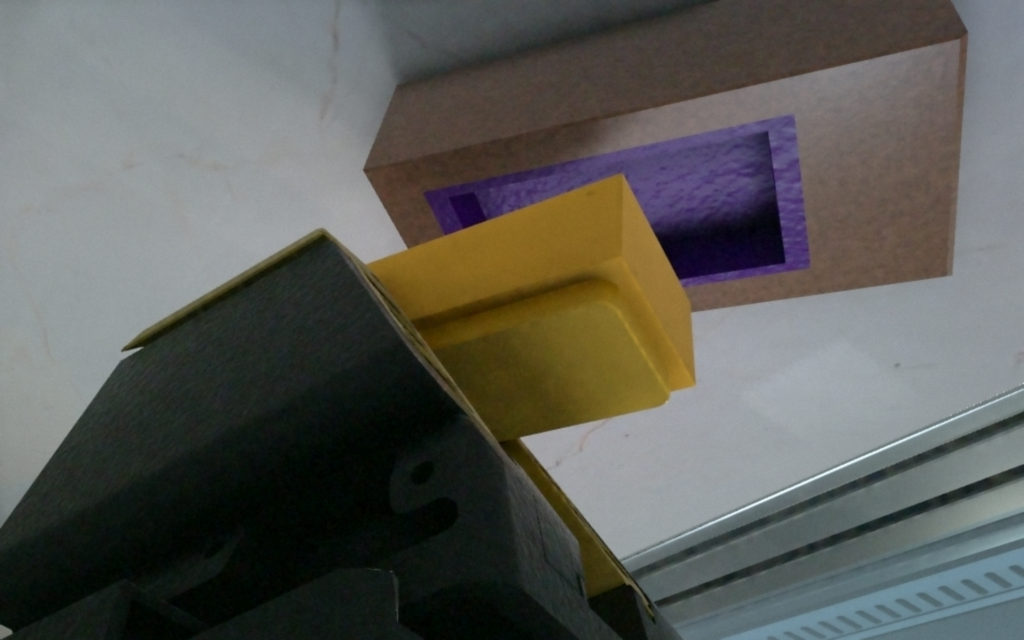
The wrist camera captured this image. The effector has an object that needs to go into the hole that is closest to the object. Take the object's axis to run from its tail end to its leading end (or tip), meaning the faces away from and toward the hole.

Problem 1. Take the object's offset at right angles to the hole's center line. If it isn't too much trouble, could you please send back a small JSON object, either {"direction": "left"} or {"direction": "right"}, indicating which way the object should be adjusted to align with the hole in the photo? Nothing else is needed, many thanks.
{"direction": "right"}
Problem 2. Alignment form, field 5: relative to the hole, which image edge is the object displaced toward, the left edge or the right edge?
Left edge
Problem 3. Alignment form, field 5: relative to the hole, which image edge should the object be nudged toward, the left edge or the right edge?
Right edge
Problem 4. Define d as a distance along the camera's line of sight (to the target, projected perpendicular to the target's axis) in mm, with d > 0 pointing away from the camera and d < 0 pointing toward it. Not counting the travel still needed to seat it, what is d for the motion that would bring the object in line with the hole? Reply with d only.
11.1
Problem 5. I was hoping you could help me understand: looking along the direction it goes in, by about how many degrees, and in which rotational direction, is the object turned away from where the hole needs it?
9° counterclockwise
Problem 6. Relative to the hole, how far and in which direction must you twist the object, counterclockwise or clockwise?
Twist it 9° clockwise.
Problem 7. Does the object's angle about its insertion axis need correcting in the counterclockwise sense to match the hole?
No.
